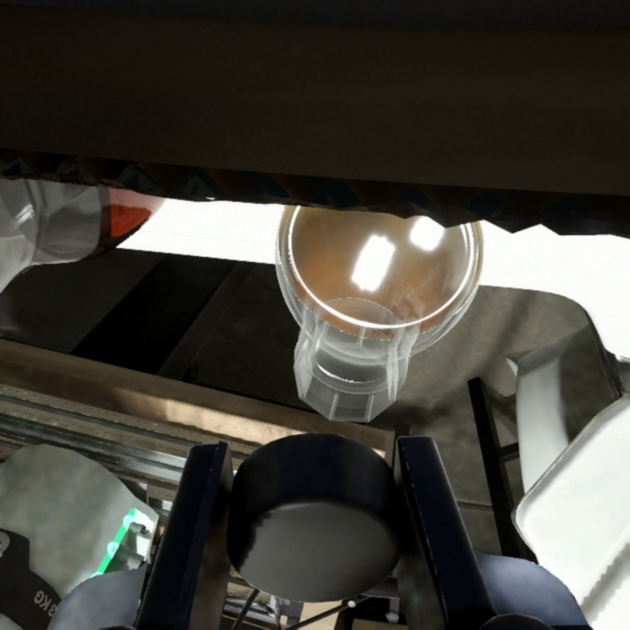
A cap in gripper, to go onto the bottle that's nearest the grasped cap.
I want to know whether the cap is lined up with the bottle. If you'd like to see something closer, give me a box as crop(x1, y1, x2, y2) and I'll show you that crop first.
crop(150, 270, 480, 600)
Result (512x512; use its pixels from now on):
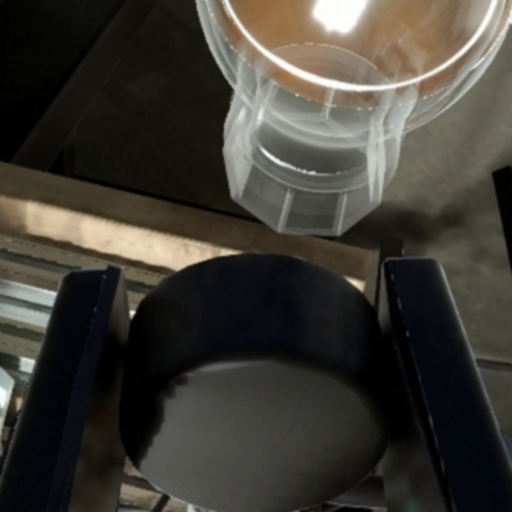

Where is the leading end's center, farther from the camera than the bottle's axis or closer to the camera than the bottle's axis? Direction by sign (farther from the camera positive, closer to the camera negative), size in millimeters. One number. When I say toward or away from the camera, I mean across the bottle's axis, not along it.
-0.3

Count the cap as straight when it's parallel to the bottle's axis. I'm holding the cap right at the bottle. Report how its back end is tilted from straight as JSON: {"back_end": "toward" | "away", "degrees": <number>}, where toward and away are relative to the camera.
{"back_end": "toward", "degrees": 2}

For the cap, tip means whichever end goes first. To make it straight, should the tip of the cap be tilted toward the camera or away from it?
The tip should be tilted 2° toward the camera.
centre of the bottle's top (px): (300, 176)
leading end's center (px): (255, 343)
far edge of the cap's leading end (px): (236, 421)
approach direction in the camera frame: [0.20, -0.53, 0.82]
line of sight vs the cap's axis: 50 degrees
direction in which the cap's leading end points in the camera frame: [0.00, -0.54, 0.84]
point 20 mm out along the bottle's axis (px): (276, 273)
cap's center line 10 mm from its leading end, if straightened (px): (236, 415)
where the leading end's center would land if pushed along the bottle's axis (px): (298, 174)
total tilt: 12 degrees
